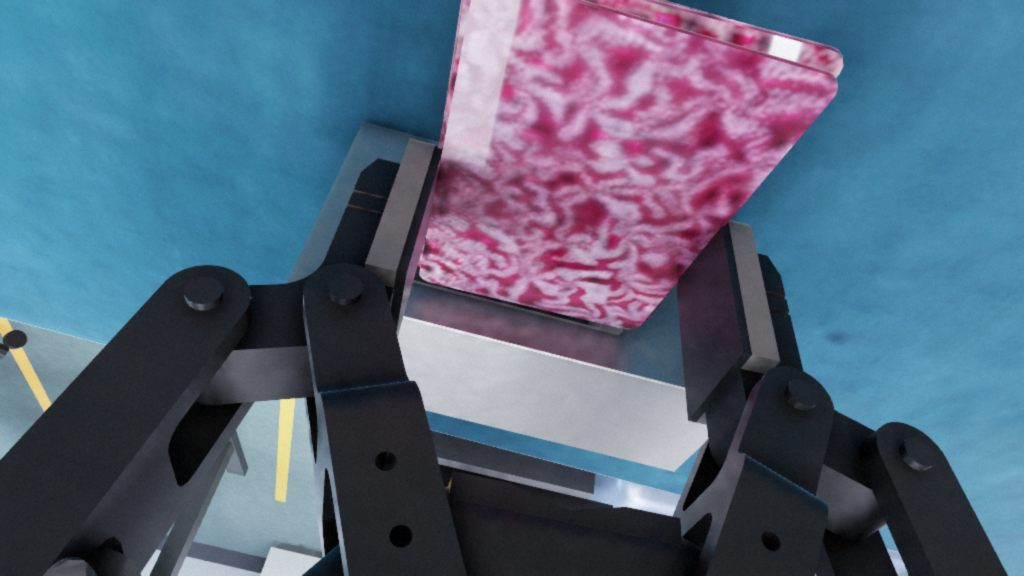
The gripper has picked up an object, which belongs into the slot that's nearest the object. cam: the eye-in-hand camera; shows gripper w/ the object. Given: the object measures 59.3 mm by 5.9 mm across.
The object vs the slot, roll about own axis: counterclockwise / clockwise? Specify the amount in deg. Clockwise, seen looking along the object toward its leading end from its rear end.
2 degrees counterclockwise

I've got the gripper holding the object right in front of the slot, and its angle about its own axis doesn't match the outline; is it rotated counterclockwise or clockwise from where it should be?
It's rotated 2° counterclockwise from where it should be.

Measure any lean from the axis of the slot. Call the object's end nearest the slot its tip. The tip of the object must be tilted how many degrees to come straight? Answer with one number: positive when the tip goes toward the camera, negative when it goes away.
+6°

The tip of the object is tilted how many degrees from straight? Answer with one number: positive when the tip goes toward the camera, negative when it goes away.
-6°

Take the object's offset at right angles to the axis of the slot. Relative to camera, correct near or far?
Far

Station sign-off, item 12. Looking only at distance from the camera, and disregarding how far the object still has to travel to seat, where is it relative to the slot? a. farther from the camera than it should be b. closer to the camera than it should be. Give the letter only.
b

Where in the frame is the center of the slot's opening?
(490, 285)

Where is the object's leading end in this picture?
(530, 297)

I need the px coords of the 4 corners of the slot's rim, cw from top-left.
(379, 243), (603, 301), (600, 328), (369, 268)

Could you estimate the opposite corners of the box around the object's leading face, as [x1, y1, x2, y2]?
[422, 262, 633, 331]

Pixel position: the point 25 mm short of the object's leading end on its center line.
(555, 244)

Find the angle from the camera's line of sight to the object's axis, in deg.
32

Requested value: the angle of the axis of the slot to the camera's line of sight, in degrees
37

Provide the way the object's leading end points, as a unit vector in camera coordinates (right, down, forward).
[-0.20, 0.49, 0.85]

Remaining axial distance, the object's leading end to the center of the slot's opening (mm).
4.7 mm

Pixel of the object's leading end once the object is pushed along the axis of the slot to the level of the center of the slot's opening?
(526, 307)

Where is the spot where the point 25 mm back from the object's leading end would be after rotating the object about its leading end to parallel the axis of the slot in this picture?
(554, 234)
